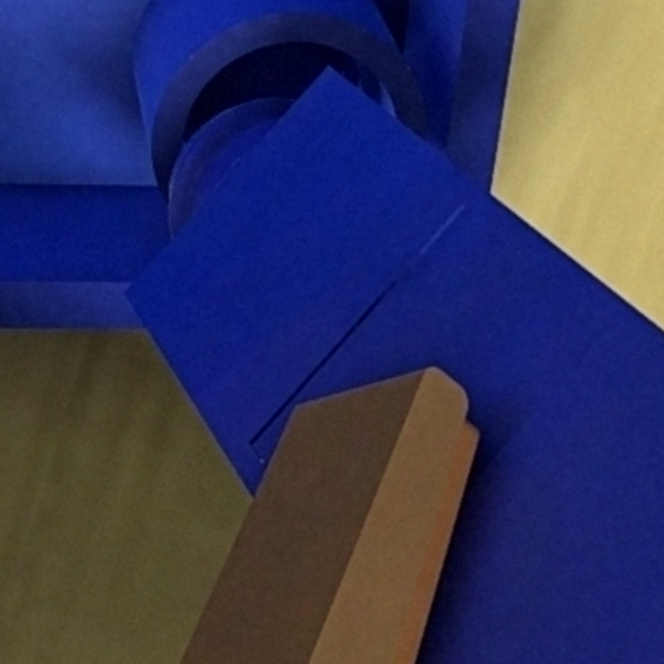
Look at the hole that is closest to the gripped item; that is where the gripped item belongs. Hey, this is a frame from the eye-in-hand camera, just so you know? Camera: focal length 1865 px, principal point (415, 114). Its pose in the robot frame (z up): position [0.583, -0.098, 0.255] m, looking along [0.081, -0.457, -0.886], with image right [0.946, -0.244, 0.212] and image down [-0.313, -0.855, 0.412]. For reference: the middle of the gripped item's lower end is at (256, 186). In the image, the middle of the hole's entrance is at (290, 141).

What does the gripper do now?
Swing the gripped item's back end 11° left and 4° to the far side, pivoting on its leading end. Shift the gripped item 5 mm right and 2 mm to the near side. Then guide it straight in.
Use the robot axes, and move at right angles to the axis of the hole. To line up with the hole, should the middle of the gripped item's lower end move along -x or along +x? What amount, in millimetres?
+x, 5 mm
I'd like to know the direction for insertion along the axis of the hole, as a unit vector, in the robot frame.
[0.00, 0.00, -1.00]
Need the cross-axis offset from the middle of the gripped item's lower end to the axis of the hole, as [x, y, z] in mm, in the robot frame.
[5.2, 1.9, 0.0]
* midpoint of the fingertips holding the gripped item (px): (560, 552)
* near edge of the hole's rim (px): (259, 46)
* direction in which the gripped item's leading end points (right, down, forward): [-0.37, -0.28, 0.89]
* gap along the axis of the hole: 4 mm
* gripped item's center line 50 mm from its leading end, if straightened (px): (334, 440)
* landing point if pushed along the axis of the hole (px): (251, 170)
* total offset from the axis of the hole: 6 mm
